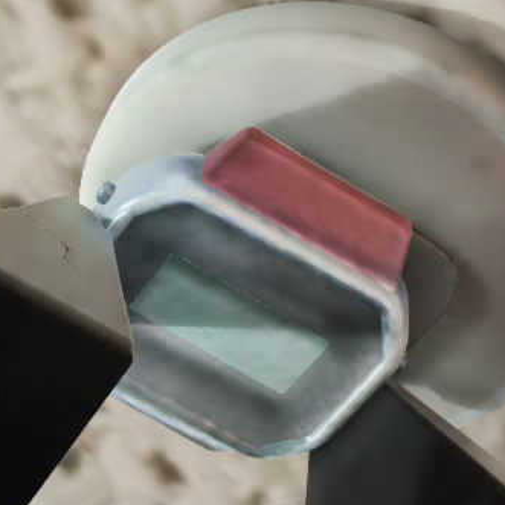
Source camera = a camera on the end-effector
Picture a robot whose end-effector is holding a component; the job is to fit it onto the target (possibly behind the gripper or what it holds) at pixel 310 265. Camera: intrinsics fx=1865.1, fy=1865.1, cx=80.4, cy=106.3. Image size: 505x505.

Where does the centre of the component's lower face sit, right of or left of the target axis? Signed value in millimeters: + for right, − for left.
-7.6
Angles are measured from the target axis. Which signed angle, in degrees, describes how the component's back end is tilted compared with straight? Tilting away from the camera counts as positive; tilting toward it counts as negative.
-2°
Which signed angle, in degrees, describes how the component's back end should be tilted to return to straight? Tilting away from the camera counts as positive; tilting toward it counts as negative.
+2°
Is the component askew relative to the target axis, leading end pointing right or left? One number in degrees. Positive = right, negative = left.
-7
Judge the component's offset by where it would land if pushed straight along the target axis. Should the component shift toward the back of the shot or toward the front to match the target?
Toward the back
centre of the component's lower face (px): [230, 288]
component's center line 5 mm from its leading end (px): [226, 318]
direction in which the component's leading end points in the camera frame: [0.15, -0.53, 0.83]
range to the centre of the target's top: 20.9 cm
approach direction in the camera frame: [0.27, -0.53, 0.80]
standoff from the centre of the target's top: 9.1 mm
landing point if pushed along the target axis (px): [247, 239]
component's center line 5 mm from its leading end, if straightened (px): [220, 317]
